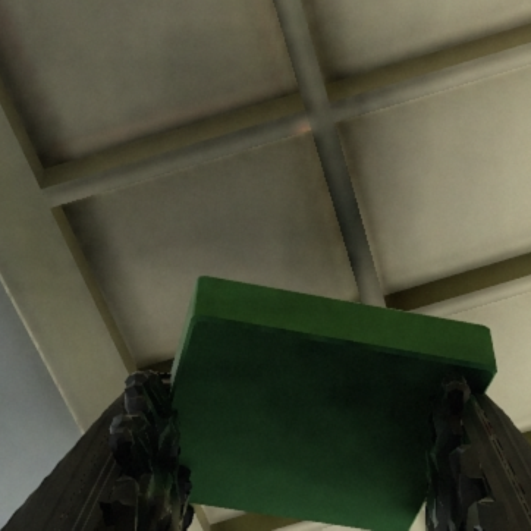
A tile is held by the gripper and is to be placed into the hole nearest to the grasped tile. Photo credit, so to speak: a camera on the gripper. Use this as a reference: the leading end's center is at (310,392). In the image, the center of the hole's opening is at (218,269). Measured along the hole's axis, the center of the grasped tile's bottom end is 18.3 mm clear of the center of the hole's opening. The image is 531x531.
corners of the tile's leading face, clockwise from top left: (197,271), (492,324), (403,492), (148,452)
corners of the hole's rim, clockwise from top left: (46,206), (311,128), (370,324), (136,392)
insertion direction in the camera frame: [-0.13, -0.48, 0.87]
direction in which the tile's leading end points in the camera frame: [0.02, -0.57, 0.82]
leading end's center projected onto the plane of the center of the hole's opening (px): (285,262)
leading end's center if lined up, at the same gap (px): (232,400)
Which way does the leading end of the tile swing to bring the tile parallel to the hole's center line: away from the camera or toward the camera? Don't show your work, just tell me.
away
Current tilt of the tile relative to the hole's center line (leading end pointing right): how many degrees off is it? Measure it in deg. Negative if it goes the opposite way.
8.9
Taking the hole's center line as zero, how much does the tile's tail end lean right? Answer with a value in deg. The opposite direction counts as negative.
-8.9
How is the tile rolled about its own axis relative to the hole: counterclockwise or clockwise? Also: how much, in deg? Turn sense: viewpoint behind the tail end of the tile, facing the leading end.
clockwise, 27.8°
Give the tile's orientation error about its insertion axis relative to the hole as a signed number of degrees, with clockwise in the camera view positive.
27.8°
